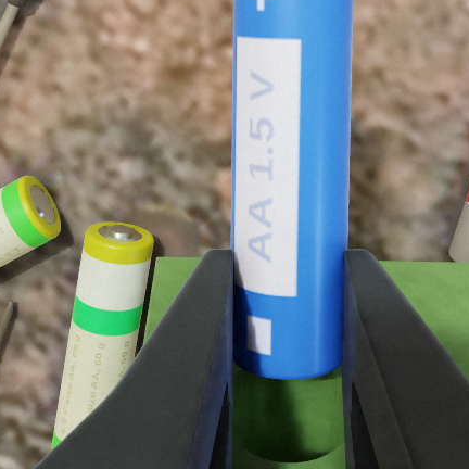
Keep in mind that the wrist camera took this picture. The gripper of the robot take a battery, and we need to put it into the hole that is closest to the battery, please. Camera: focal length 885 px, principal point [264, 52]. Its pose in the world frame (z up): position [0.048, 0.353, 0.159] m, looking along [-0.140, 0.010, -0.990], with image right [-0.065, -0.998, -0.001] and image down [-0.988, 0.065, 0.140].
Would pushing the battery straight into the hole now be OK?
Not yet. Swing the battery's rear end 2° right and 20° closer to the camera, pivoting on its leading end. Then guide it straight in.

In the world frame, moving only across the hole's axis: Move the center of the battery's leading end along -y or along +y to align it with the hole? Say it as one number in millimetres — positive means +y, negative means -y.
0

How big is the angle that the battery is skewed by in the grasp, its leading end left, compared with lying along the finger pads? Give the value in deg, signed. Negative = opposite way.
1

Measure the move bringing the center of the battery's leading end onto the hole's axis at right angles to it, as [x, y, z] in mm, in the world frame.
[0.0, -0.4, -0.1]

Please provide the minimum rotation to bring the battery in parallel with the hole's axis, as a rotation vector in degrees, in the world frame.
[-2, -20, -1]

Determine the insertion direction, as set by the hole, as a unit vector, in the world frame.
[-0.95, 0.10, -0.29]

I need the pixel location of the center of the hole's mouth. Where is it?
[287, 406]

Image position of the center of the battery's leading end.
[287, 359]

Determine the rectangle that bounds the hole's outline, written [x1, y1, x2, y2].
[220, 357, 355, 462]

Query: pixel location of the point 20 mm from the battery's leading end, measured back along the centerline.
[289, 197]

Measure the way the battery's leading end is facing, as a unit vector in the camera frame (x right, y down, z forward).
[-0.01, 1.00, 0.07]

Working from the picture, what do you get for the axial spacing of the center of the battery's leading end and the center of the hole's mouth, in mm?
8

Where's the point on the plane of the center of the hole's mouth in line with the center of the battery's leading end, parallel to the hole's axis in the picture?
[284, 406]

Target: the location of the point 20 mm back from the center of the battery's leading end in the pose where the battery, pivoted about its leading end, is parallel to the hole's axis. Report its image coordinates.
[294, 223]

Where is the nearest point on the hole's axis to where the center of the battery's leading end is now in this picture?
[290, 359]
